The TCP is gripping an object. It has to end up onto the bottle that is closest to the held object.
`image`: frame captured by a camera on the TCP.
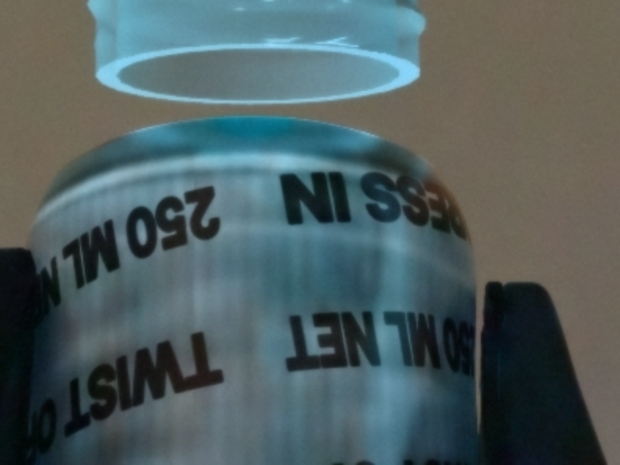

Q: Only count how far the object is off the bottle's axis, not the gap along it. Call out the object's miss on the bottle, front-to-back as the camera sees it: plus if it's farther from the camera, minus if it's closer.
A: +7 mm
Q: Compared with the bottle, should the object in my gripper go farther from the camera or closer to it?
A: It should go closer to the camera.
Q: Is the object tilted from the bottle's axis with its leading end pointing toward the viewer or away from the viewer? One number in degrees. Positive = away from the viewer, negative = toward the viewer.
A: +16
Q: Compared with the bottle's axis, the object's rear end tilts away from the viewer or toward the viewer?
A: toward
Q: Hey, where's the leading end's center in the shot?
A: (248,199)
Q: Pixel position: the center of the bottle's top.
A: (257,76)
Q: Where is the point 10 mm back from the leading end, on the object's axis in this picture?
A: (249,329)
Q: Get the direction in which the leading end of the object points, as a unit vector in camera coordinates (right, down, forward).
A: [0.01, -0.83, 0.55]
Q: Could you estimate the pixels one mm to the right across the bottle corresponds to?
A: 13.7
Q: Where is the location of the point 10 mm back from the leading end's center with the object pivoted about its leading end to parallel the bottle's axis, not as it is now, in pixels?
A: (250,336)
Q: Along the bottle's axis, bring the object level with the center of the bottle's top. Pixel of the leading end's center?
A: (247,94)
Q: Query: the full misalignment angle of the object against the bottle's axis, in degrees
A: 16
